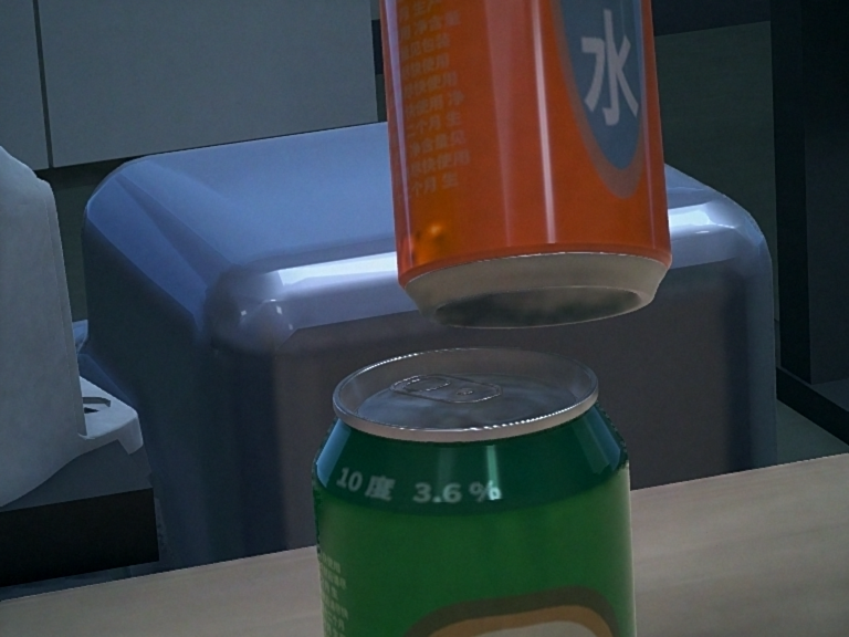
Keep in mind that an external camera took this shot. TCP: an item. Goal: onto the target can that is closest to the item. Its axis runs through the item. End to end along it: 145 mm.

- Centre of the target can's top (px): x=464, y=386
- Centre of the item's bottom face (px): x=537, y=307
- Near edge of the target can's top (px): x=465, y=429
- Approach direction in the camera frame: [0.06, 0.95, 0.29]
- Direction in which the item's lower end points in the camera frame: [0.07, 0.98, -0.18]
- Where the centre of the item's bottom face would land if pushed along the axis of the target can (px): x=541, y=376

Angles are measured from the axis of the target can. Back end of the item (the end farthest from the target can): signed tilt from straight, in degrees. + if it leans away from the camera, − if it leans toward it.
27°

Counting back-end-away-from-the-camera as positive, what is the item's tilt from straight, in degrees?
27 degrees

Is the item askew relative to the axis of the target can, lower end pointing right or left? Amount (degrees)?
Right, 1°

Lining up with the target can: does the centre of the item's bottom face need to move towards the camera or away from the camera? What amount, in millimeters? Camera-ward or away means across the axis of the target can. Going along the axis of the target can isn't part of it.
Towards, 3.9 mm

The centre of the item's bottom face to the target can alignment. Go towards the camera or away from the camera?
Towards

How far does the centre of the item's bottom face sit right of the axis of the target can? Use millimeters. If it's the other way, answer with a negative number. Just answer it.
15.9

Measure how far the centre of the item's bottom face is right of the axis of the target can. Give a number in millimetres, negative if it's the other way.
15.9
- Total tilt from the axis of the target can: 27°
